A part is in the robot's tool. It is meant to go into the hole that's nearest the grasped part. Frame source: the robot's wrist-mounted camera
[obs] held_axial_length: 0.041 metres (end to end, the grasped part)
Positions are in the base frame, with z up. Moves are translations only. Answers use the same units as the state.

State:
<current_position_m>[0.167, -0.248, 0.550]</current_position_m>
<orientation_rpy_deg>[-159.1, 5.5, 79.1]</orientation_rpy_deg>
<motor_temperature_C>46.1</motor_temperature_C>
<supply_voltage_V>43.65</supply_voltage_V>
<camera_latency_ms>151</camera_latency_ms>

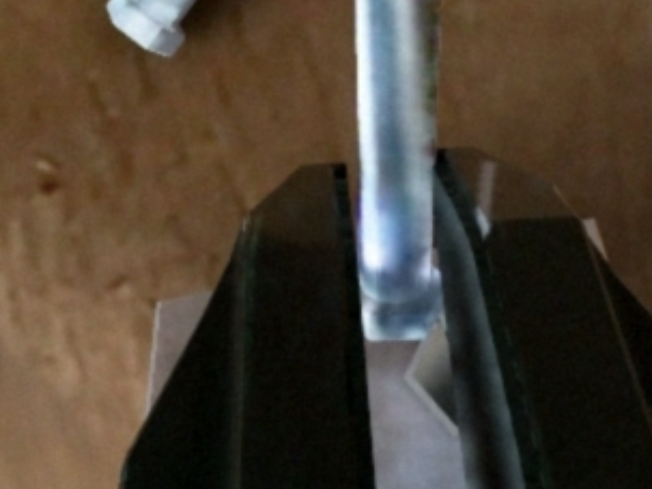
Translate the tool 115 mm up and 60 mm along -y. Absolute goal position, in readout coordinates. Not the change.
[0.167, -0.308, 0.665]
